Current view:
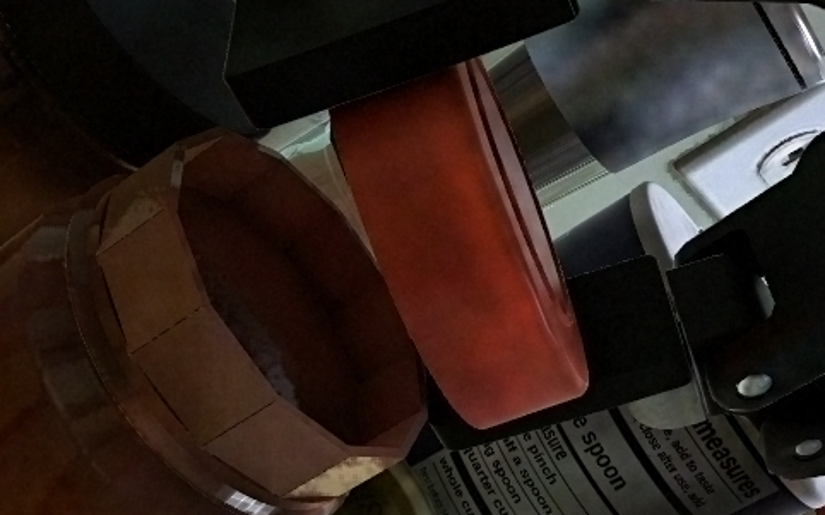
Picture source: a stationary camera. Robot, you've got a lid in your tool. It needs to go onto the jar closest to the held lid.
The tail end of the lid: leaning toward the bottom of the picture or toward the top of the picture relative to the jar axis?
Down

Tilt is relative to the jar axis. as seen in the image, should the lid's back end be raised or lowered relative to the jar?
it should be raised.

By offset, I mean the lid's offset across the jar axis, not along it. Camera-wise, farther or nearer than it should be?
Farther

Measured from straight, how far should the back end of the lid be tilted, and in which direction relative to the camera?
9°, toward the camera
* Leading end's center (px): (412, 226)
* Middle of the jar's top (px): (312, 289)
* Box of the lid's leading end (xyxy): [317, 22, 490, 430]
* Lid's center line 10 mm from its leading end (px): (484, 200)
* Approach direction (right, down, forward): [-0.82, 0.50, 0.28]
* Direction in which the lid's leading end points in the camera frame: [-0.93, 0.34, 0.11]
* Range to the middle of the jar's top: 14.2 cm
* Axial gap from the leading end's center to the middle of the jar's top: 0.014 m
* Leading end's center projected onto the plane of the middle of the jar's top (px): (327, 282)
